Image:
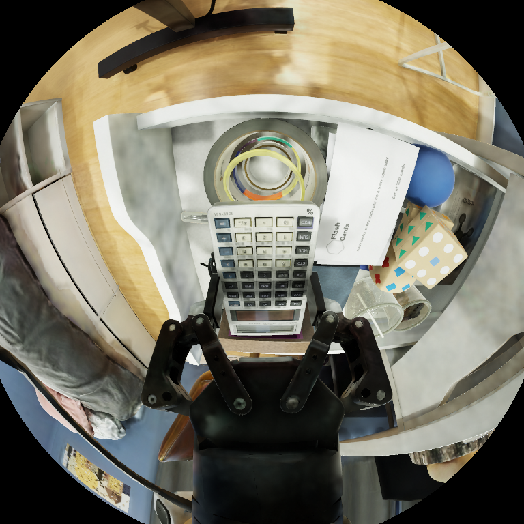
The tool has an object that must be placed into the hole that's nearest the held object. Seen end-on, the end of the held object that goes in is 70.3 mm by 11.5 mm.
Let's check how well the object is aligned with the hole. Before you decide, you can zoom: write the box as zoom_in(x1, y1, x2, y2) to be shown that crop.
zoom_in(150, 170, 380, 400)
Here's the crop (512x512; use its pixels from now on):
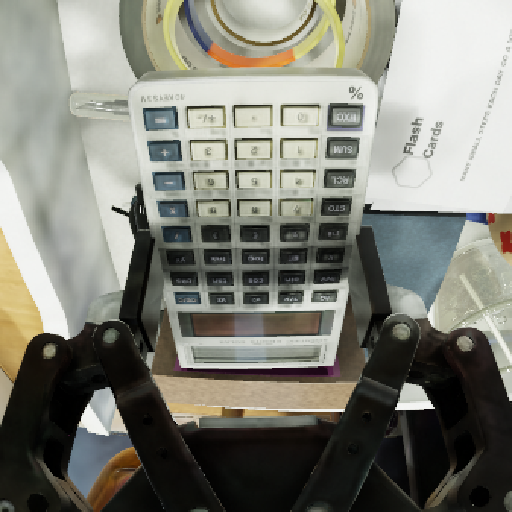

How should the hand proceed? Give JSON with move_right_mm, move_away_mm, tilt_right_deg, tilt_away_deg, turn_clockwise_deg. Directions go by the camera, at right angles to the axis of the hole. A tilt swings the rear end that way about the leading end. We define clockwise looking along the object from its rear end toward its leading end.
{"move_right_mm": 0.2, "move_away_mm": -0.2, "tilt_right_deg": 1, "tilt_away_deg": -2, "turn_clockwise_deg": 3}
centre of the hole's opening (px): (257, 363)
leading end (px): (257, 358)
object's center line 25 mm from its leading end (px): (256, 325)
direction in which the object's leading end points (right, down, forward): [0.02, 0.81, 0.58]
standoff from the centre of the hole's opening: 3.7 mm
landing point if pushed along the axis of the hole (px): (257, 362)
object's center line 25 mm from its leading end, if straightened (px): (257, 327)
